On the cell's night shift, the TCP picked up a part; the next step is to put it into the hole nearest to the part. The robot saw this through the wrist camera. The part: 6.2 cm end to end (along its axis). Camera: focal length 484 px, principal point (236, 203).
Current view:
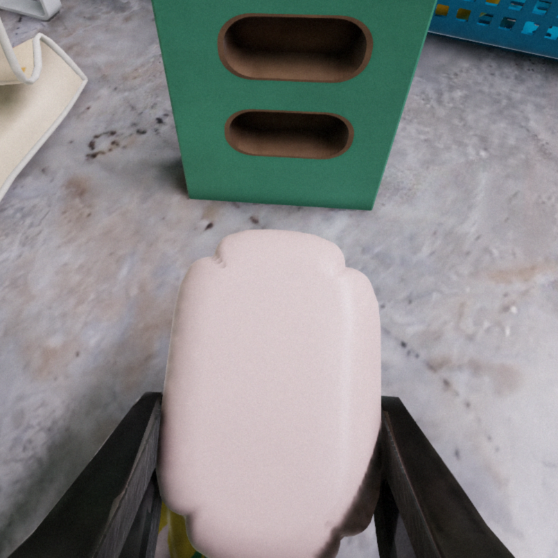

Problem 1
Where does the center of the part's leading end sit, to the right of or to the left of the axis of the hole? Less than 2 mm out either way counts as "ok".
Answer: ok
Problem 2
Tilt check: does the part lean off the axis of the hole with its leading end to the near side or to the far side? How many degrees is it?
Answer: 17 degrees to the near side
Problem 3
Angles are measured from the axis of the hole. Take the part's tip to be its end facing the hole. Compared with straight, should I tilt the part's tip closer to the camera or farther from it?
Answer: Farther from the camera.
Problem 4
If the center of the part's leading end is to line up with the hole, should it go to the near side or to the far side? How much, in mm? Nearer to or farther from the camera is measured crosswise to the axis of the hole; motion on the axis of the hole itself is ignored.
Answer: 0 mm
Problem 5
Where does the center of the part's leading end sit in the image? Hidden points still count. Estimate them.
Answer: (279, 232)
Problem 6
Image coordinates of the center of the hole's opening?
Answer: (293, 50)
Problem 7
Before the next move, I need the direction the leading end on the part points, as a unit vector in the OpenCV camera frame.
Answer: [0.09, -0.94, 0.33]
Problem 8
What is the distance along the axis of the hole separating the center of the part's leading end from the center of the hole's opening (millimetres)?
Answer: 65
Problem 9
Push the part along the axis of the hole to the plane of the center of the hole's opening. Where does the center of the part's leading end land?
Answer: (292, 50)
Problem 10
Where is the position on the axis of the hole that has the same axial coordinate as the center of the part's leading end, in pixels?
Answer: (281, 232)
